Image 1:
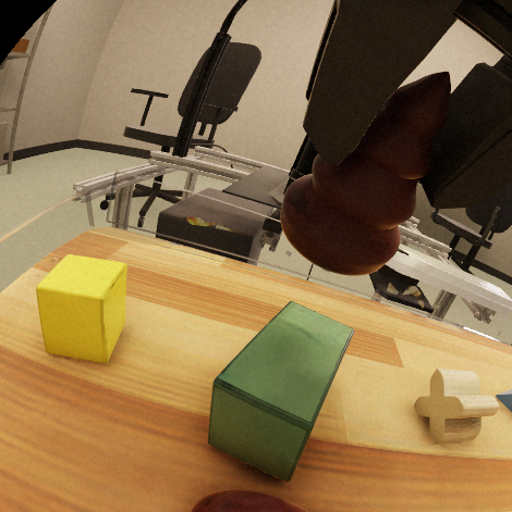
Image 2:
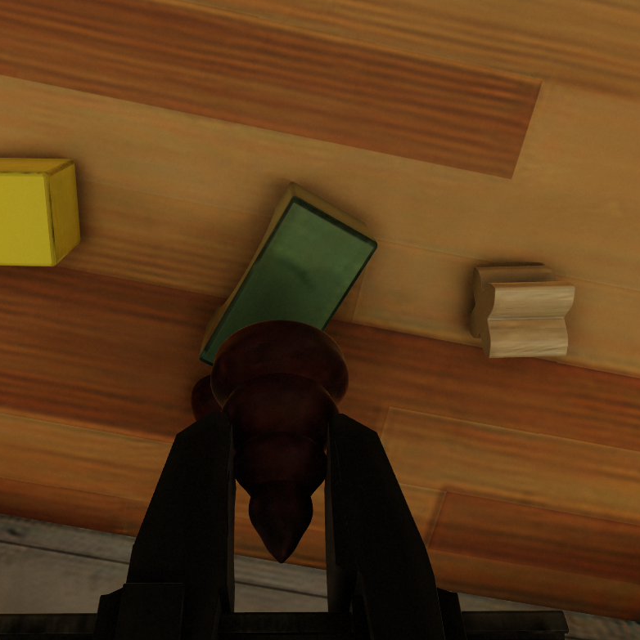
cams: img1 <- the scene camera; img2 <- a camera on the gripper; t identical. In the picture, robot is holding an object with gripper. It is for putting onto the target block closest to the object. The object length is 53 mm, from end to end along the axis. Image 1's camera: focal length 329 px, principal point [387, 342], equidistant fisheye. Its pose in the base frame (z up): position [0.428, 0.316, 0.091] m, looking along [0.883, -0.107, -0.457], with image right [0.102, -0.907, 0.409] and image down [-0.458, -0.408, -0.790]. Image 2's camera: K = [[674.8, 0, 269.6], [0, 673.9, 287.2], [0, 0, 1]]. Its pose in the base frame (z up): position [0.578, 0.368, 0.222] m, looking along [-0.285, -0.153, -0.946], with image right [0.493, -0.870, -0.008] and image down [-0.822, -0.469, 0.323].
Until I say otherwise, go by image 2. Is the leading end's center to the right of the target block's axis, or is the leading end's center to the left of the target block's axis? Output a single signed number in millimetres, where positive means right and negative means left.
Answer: -2
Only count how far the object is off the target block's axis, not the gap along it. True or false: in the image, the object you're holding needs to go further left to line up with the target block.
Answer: False
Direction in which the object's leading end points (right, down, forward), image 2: [0.00, -0.68, 0.73]
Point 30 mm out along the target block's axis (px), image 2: [287, 344]
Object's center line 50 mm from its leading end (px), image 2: [281, 549]
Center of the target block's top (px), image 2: [285, 304]
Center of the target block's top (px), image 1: [298, 348]
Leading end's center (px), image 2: [279, 357]
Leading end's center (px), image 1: [331, 236]
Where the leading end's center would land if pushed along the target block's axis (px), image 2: [278, 303]
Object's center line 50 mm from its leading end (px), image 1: [440, 81]
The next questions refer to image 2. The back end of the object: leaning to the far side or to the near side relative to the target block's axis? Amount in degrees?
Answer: Far side, 24°
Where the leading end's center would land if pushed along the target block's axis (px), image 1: [291, 347]
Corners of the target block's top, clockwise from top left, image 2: [293, 195], [380, 245], [279, 403], [196, 361]
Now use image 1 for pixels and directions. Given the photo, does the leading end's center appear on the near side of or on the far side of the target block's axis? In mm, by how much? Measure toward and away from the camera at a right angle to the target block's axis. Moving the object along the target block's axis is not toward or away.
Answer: 0 mm
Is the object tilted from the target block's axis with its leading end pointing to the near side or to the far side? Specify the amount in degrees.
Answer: Far side, 23°
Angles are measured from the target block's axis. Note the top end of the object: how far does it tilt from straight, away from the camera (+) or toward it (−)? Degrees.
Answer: -23°
